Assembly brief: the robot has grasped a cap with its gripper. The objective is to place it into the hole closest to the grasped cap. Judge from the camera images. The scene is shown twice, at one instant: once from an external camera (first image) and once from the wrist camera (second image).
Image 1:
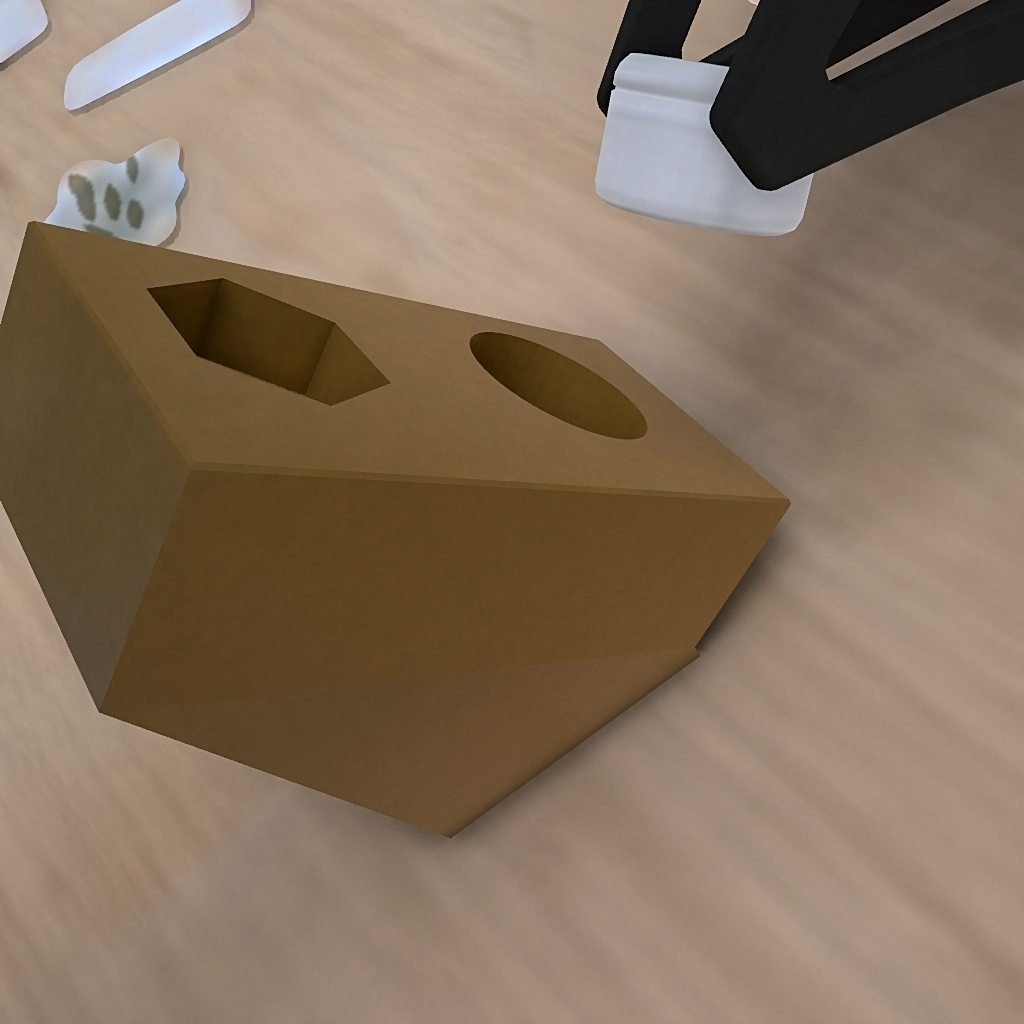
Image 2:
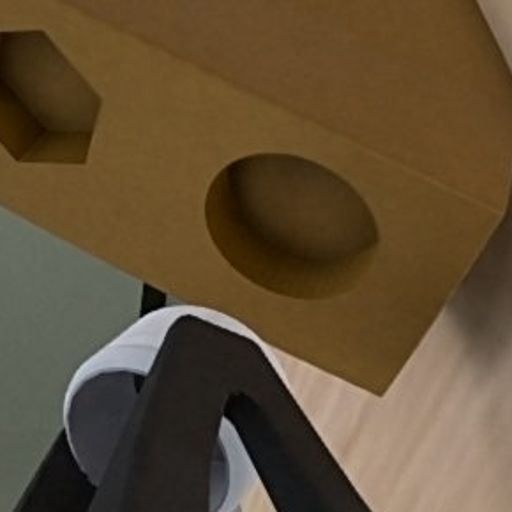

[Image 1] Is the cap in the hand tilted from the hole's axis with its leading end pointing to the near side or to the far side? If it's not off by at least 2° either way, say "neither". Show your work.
If it were straight, the cap would be seen about 84° from end-on
It's seen about 84° from end-on
Its rear end leans 84 - 84 = 0°
Final answer: neither
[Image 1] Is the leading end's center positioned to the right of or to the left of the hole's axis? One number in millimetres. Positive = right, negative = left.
6.4
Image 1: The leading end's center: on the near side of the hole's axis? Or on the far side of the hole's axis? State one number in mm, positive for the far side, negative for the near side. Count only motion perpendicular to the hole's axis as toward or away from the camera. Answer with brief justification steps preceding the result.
Image 1: leading end at (693, 216), hole at (559, 383)
Image 2: leading end at (208, 387), hole at (289, 230)
Let g be the gap along the axis, d the offset away from image 1's camera, and s the offset to the right in image 1
s ≈ 6.4 mm
In image 1 it looks 32.8 mm out along the axis: 0.96 g + 0.29 d - 0.01 s = 32.8
In image 2 it looks 0.2 mm across the axis (right is positive): 0.75 d + 0.66 s = 0.2
Solving: g = 35.9 mm, d = -5.4 mm
Final answer: -5.4
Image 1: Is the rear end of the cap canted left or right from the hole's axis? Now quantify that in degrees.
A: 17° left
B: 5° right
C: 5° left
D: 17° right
A
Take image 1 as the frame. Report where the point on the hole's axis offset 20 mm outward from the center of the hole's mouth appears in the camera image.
(613, 282)
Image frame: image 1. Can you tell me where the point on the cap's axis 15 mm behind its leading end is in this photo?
(715, 116)
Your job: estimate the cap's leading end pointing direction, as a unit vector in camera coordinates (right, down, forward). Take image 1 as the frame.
[-0.16, 0.91, 0.38]
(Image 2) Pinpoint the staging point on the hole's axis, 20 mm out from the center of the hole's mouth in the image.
(254, 297)
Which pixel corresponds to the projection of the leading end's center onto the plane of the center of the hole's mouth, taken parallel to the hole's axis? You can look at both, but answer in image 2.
(276, 258)
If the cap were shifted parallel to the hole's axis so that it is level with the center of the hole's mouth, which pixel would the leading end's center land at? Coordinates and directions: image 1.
(587, 409)
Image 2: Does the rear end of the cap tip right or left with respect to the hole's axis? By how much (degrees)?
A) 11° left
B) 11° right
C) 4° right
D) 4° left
A
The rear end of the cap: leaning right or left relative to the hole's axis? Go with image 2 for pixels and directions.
left
